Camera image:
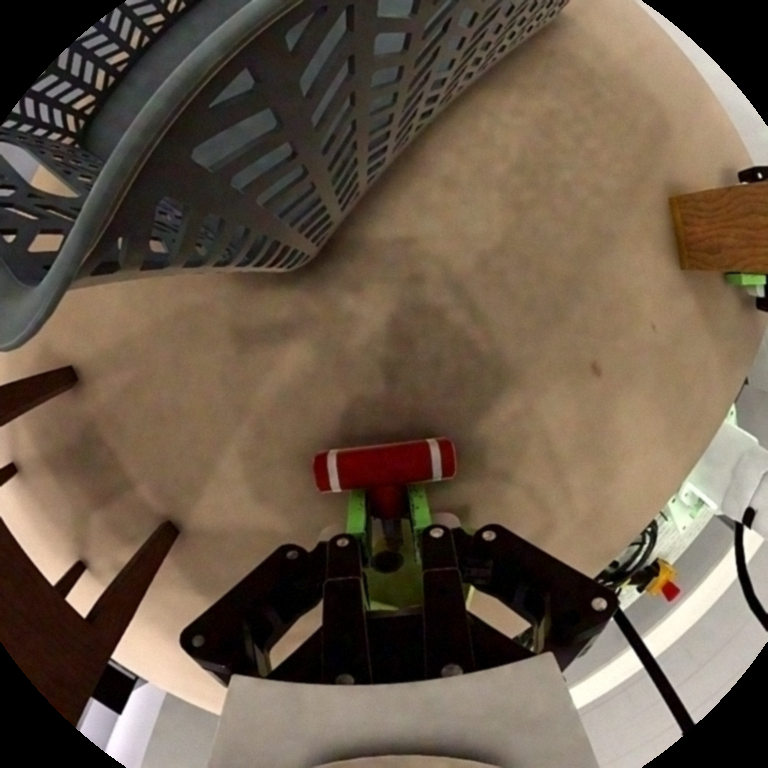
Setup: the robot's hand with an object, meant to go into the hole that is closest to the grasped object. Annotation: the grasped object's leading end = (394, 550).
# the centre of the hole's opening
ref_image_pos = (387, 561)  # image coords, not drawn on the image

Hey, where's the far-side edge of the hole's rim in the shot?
(386, 552)
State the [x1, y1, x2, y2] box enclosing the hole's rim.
[374, 552, 400, 571]
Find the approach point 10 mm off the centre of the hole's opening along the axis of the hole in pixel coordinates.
(385, 548)
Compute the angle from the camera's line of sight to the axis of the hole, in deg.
43°
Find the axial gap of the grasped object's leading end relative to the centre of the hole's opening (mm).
3.0 mm
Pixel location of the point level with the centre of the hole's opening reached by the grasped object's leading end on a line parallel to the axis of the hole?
(395, 554)
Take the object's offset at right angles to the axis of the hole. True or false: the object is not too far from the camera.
False
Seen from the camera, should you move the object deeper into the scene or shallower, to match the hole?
Shallower
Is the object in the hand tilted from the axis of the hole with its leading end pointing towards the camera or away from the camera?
towards
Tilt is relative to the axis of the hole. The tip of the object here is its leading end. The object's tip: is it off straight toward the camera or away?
Toward, by 14°.
